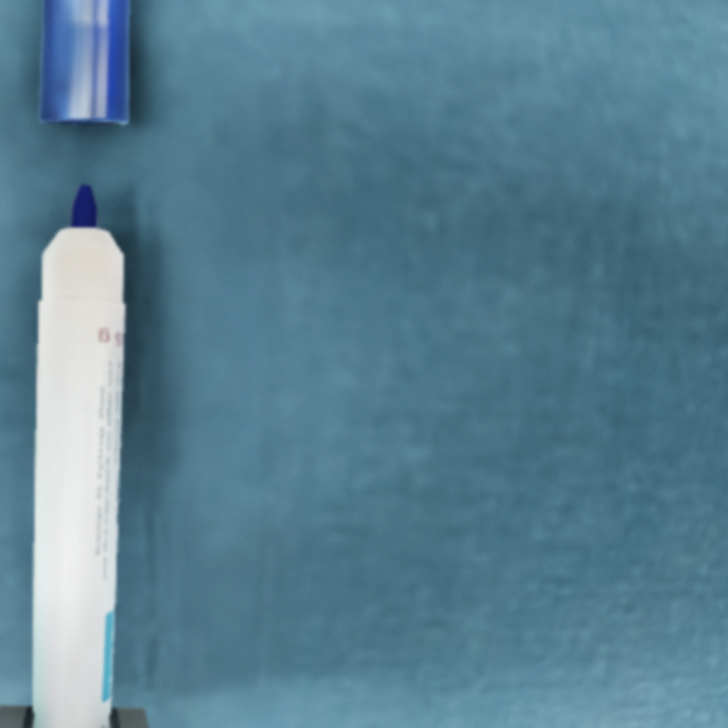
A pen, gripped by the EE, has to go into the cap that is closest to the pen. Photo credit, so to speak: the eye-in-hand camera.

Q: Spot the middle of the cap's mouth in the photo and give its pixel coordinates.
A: (83,122)
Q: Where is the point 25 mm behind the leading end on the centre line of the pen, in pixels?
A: (81,331)
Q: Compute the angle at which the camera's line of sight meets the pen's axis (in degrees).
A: 76
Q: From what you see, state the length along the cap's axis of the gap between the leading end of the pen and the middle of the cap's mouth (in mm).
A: 11.3
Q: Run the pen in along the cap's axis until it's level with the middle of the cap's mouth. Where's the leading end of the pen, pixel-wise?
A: (86,120)
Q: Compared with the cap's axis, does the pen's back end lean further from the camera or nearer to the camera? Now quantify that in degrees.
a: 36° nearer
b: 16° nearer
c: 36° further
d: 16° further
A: b
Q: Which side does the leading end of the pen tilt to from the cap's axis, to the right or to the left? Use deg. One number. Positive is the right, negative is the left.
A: +1
